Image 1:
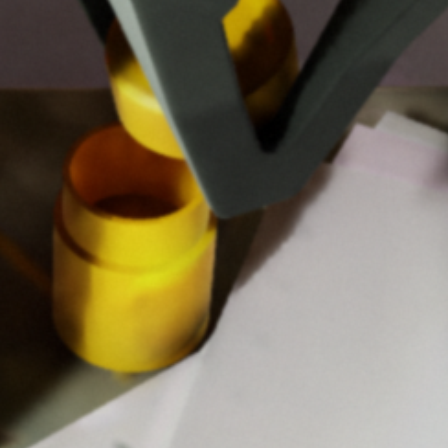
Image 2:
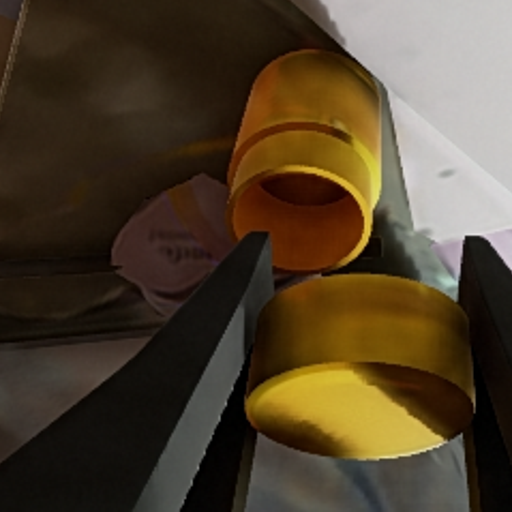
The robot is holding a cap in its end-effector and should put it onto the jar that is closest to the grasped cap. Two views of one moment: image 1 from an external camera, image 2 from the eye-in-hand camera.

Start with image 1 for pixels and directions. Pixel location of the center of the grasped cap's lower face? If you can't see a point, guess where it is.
(207, 88)

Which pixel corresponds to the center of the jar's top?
(137, 171)

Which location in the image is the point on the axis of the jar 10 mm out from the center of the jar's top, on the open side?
(139, 127)

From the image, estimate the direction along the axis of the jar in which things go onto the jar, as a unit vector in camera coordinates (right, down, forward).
[-0.06, 0.68, 0.73]

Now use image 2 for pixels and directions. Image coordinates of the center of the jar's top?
(298, 223)

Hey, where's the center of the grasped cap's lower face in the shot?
(363, 331)

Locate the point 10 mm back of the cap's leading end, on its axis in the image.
(360, 408)

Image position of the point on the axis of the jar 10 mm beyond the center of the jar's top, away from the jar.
(292, 268)

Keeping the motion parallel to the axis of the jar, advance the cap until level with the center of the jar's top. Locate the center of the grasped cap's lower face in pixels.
(367, 200)

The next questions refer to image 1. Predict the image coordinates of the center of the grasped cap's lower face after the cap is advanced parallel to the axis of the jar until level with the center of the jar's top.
(198, 207)

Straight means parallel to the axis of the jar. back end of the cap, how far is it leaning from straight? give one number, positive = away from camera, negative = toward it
-5°

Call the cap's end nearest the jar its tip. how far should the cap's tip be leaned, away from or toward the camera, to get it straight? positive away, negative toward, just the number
-5°

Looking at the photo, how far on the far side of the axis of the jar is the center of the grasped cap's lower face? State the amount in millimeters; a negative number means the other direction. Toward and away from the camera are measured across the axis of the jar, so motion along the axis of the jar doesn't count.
-7

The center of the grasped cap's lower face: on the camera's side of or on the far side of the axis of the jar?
camera's side

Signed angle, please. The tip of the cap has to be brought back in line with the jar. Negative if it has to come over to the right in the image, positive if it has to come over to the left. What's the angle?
11°

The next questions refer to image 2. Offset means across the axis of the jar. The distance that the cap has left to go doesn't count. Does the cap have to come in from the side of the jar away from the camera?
No

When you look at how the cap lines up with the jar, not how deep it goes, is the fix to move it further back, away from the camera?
Yes
